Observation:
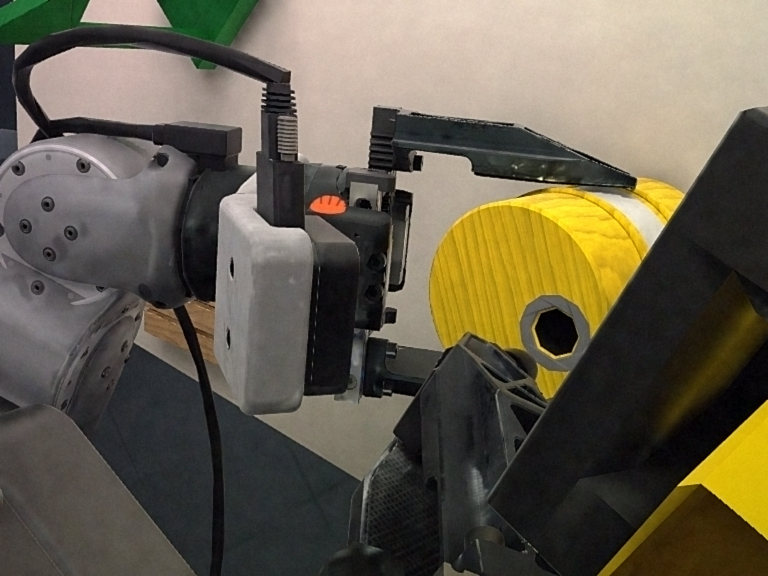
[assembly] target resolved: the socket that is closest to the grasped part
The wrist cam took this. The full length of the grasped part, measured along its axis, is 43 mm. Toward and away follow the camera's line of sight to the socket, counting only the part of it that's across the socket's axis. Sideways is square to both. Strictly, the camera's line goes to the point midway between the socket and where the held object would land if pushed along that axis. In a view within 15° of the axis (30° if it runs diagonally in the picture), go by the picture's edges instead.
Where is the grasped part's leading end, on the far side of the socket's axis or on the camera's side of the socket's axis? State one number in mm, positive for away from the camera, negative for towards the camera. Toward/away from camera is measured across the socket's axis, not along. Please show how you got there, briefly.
Leading end at (521,367), socket at (554,333)
Gap along the axis ≈ 29.8 mm
Pushed straight in, it lands at (577,340)
Its miss has a component of 17.8 px towards the camera
Scale that way ≈ 3.11 px/mm
Offset = 17.8 / 3.11 = 5.7 mm
So: -5.7
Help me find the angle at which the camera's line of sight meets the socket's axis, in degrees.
32 degrees
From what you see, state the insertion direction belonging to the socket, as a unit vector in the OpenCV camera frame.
[0.65, -0.18, 0.74]
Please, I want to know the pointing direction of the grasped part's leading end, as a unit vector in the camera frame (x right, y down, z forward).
[0.60, -0.15, 0.78]
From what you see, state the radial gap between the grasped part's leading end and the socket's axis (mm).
7.2 mm
